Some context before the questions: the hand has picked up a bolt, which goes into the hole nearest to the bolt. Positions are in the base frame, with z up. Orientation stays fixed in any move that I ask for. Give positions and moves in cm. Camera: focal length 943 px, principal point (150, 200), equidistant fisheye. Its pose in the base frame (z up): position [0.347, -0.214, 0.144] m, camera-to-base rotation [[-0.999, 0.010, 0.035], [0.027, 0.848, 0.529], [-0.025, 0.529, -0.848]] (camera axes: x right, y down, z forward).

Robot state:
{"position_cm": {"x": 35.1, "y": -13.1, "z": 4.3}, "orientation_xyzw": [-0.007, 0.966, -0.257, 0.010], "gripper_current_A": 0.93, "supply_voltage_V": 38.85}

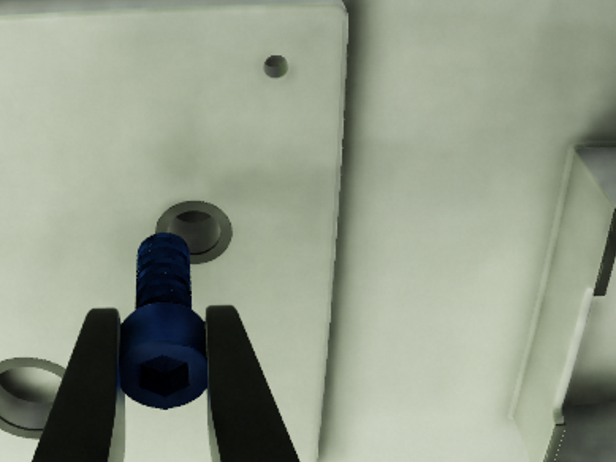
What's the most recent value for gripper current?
0.93 A
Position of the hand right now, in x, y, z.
{"x": 35.1, "y": -13.1, "z": 4.3}
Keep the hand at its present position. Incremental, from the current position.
{"x": 0.0, "y": 0.0, "z": 0.0}
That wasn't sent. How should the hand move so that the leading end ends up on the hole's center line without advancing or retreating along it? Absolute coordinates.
{"x": 34.6, "y": -12.8, "z": 4.3}
